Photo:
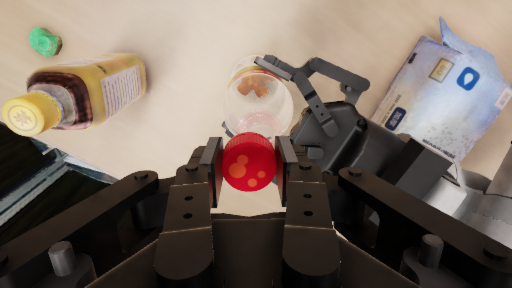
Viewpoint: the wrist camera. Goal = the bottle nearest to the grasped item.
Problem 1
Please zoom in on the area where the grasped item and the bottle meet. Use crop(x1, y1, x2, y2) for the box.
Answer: crop(210, 90, 320, 200)
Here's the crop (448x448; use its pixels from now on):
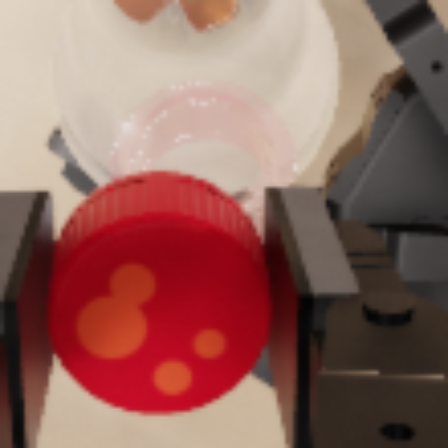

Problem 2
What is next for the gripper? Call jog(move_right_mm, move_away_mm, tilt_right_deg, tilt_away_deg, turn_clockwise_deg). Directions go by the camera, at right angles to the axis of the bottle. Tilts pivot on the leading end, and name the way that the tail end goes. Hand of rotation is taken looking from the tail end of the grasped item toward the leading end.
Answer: jog(8.1, 3.8, 0, 1, 0)

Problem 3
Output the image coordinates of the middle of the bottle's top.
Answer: [206, 202]

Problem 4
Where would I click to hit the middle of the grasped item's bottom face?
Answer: [159, 270]

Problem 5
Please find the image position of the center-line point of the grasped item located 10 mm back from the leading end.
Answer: [160, 301]

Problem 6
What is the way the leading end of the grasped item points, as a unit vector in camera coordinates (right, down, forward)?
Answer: [-0.04, -0.37, 0.93]

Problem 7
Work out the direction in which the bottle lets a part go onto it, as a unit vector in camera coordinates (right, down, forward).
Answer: [-0.04, -0.38, 0.92]

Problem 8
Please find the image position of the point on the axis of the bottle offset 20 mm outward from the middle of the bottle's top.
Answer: [213, 251]

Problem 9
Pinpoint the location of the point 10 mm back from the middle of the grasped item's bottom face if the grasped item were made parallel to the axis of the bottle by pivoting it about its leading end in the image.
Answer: [160, 302]

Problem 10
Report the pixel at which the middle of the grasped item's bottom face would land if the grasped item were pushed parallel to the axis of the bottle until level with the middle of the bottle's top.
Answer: [155, 185]
